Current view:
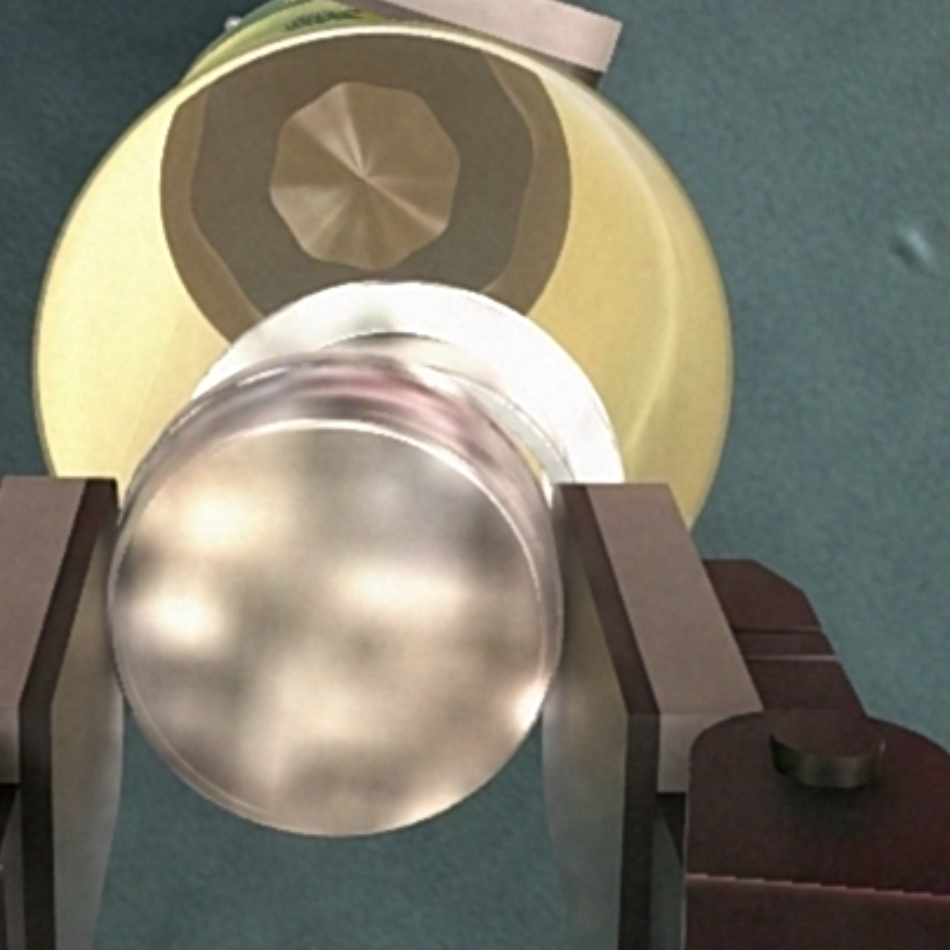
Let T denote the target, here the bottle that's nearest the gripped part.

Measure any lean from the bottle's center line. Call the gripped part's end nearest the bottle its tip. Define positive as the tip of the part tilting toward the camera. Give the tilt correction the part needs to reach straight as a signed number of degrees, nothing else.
-2
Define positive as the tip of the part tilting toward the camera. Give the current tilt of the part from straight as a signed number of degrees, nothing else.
2
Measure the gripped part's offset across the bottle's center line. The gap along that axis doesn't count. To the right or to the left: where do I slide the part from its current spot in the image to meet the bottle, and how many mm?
To the right, 4 mm
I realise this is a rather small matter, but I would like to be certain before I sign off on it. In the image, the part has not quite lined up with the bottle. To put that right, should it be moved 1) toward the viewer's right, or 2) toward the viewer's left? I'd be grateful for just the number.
1
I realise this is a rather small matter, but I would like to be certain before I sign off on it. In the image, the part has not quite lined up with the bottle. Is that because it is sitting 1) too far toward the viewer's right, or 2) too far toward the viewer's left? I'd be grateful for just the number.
2
